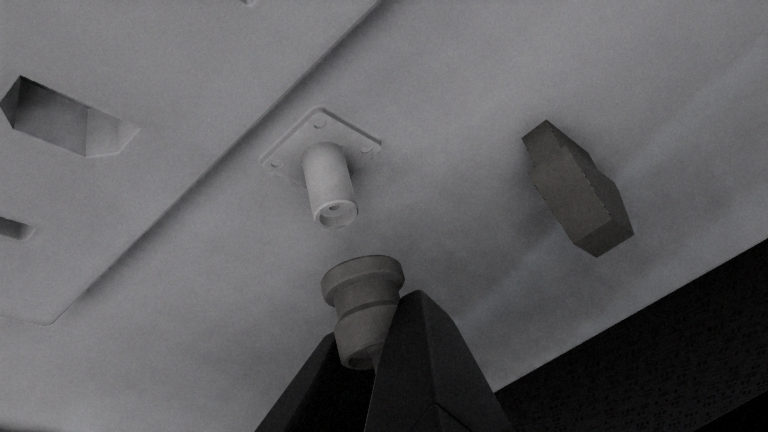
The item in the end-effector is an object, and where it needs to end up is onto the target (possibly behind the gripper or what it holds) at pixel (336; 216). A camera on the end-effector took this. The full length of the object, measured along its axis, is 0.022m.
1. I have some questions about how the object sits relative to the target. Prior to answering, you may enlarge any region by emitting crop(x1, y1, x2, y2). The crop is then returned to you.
crop(230, 190, 460, 420)
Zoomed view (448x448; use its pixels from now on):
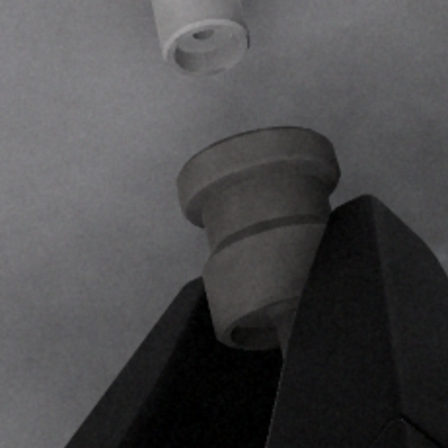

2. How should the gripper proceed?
Swing the object's back end 8° towards the camera, pivoting on its leading end. Shift the object 1.8 mm left and 2.9 mm towards the camera. Then guide it straight on.
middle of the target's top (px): [207, 51]
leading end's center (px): [254, 163]
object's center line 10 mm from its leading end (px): [280, 266]
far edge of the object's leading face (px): [261, 195]
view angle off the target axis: 52°
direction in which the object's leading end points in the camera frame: [-0.24, -0.84, 0.48]
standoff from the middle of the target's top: 11.4 mm
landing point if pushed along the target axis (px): [229, 64]
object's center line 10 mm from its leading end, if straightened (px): [277, 259]
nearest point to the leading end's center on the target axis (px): [230, 151]
